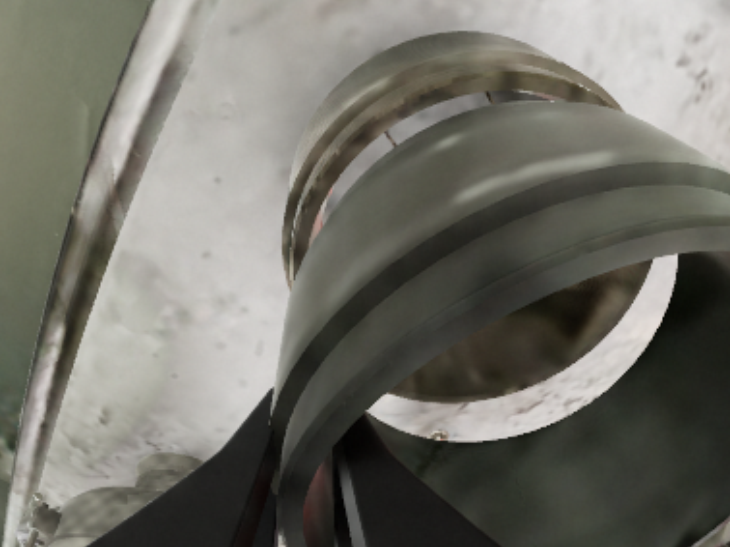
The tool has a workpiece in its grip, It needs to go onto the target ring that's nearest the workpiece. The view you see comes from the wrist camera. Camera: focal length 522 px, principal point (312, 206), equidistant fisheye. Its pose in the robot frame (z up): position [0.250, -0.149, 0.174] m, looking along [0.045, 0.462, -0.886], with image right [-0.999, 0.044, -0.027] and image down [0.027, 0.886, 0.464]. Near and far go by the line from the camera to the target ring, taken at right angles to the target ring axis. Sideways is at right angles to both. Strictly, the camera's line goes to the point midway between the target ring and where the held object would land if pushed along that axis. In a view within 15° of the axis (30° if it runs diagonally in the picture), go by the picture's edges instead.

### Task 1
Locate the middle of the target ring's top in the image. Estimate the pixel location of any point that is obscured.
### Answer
(491, 271)

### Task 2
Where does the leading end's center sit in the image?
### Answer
(512, 311)

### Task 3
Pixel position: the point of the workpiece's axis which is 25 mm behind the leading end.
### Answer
(539, 371)

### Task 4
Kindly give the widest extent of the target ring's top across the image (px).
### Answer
386

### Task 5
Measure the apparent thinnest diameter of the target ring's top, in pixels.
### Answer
316

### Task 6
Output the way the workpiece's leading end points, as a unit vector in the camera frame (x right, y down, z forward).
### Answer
[0.04, -0.40, 0.91]

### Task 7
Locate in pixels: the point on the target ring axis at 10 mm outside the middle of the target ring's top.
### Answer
(500, 293)

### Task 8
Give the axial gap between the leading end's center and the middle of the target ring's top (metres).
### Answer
0.011

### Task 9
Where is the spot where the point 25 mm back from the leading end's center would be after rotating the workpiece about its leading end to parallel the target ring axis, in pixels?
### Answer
(539, 376)

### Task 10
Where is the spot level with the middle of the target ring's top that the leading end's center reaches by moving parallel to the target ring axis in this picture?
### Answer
(502, 288)

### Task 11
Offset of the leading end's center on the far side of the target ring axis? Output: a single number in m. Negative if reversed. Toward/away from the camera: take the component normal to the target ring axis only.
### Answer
0.008

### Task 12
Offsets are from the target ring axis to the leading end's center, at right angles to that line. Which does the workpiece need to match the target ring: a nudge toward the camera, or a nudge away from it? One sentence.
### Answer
It needs a nudge toward the camera.

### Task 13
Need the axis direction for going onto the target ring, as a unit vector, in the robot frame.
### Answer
[0.00, 0.00, -1.00]

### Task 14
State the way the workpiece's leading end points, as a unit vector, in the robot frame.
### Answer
[-0.01, 0.07, -1.00]

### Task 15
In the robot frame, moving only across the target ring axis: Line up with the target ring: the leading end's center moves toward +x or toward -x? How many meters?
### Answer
0.004 m +x

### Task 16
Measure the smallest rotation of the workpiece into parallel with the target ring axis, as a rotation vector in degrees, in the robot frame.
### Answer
[-4, -1, 0]

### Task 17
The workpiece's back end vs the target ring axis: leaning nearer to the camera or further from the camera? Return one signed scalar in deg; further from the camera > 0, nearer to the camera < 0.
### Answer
-4

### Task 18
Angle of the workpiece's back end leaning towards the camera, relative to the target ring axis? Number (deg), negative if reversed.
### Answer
4

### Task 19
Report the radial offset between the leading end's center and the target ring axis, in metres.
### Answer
0.008
